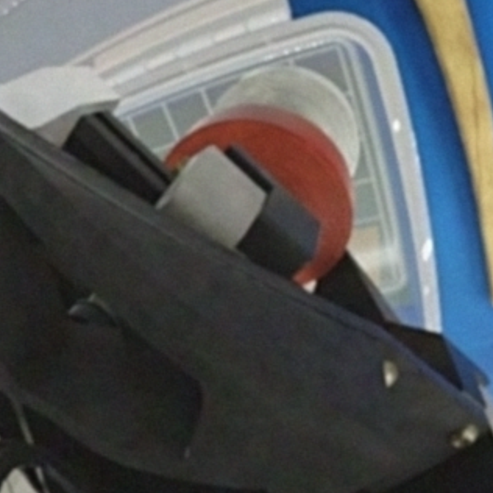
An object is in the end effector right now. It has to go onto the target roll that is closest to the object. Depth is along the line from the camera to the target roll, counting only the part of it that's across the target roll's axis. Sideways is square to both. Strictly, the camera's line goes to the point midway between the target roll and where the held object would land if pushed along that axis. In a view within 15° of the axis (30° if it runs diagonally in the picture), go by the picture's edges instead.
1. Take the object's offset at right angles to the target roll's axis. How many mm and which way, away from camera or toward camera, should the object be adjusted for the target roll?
6 mm toward the camera.
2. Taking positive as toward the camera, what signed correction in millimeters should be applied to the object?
+6 mm
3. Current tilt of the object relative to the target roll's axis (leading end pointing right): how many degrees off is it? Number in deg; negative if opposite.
0
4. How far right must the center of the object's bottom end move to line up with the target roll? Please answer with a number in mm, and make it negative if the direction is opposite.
+1
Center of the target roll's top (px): (279, 148)
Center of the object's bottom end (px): (259, 192)
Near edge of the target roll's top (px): (310, 76)
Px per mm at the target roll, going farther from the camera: 2.0
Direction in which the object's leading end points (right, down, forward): [0.13, -0.52, 0.84]
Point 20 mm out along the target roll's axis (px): (273, 165)
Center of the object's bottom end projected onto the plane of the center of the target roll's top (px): (273, 158)
